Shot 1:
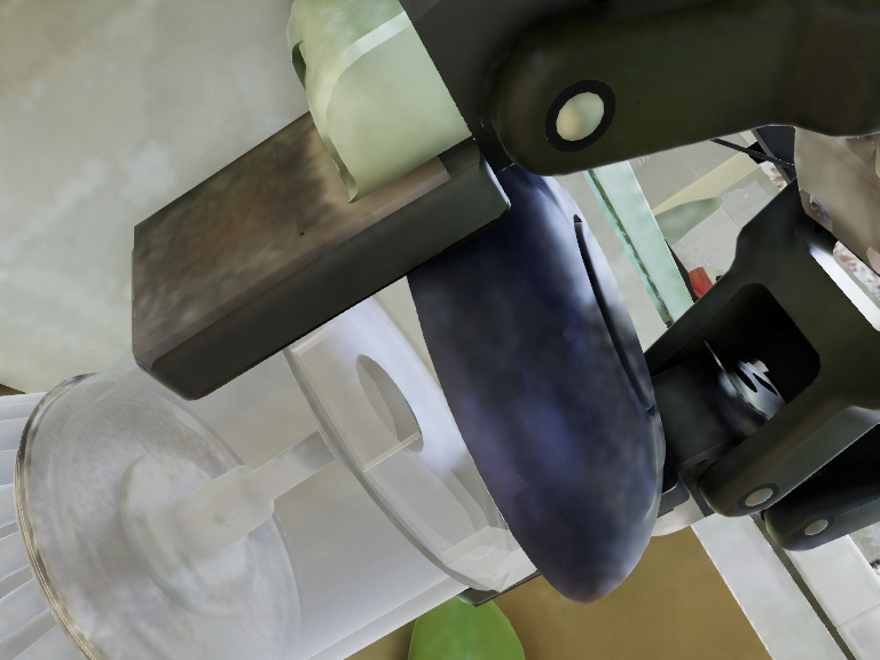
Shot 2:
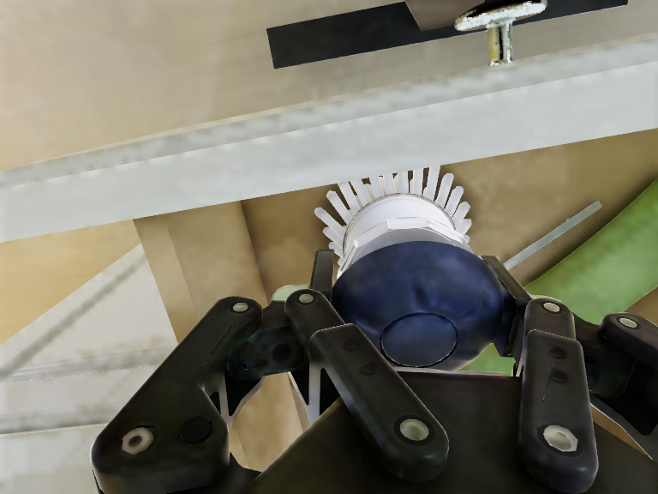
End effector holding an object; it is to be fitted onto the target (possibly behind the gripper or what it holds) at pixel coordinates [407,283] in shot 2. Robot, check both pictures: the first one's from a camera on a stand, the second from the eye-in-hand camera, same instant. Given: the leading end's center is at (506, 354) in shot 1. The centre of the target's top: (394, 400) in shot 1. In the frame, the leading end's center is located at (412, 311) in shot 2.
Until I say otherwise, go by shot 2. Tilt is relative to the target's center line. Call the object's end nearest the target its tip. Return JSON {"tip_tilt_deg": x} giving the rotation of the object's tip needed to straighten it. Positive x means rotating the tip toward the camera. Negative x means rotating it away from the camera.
{"tip_tilt_deg": -14}
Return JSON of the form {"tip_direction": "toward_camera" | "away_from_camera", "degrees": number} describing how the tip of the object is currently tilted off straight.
{"tip_direction": "toward_camera", "degrees": 14}
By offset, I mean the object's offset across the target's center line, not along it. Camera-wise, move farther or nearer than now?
Nearer
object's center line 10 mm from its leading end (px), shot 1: (584, 326)
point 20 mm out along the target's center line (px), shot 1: (527, 313)
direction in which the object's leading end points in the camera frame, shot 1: [-0.89, 0.34, 0.30]
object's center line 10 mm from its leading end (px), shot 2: (417, 333)
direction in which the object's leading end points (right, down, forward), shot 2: [0.02, -0.57, 0.82]
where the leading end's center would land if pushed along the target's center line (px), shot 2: (408, 291)
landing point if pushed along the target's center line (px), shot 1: (403, 421)
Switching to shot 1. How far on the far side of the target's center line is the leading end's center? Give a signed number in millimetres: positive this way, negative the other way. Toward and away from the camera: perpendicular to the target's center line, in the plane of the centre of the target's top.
-1.9
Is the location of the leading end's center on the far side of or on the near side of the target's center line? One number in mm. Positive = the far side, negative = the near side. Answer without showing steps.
-1.9
